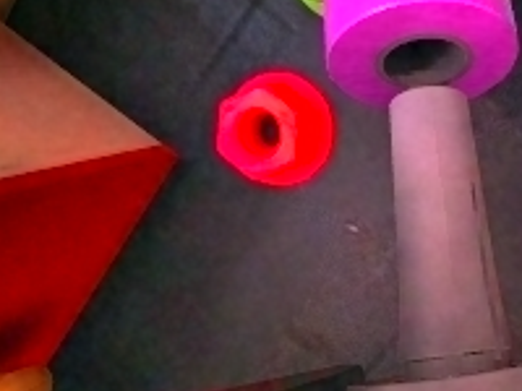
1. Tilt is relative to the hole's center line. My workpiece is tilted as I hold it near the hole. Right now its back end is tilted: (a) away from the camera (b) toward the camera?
a
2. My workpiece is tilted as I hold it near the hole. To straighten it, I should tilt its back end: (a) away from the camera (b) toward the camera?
b
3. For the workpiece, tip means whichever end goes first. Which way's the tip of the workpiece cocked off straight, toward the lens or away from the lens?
Toward
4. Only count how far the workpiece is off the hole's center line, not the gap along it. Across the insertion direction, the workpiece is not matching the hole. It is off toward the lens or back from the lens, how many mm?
Back from the lens, 1.8 mm.
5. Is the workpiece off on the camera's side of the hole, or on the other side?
the other side
